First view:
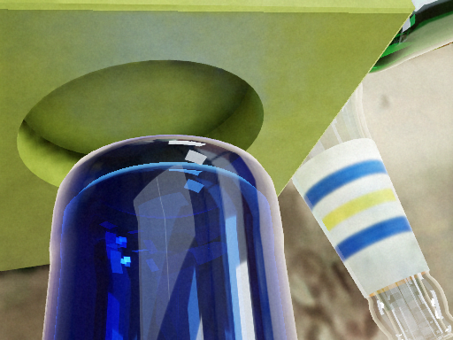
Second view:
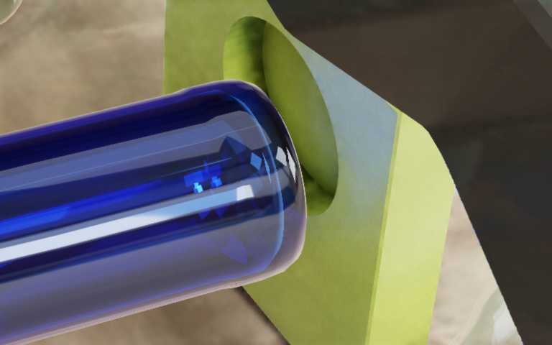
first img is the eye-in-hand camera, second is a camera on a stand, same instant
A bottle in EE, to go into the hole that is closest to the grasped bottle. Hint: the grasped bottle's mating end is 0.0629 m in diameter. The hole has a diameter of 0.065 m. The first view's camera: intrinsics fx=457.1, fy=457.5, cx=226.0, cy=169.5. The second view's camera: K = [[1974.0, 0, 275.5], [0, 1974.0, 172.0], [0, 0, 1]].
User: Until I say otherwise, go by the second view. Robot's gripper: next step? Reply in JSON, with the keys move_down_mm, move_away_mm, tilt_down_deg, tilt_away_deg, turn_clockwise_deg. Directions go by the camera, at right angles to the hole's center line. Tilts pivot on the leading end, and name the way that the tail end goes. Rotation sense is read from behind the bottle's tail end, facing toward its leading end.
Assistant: {"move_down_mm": -14.6, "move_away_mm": -7.1, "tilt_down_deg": 7, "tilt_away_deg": -5, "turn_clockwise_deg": 0}
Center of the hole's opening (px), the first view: (148, 142)
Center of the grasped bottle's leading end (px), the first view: (168, 182)
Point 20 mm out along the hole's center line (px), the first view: (160, 208)
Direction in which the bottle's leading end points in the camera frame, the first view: [-0.09, -0.87, 0.48]
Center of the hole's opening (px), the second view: (278, 117)
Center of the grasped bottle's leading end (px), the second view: (272, 170)
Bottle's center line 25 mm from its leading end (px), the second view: (197, 190)
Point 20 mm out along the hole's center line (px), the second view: (223, 138)
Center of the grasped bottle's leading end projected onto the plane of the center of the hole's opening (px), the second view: (286, 164)
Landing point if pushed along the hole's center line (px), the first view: (165, 166)

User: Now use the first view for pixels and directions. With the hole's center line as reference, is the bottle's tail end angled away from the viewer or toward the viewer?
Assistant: Toward
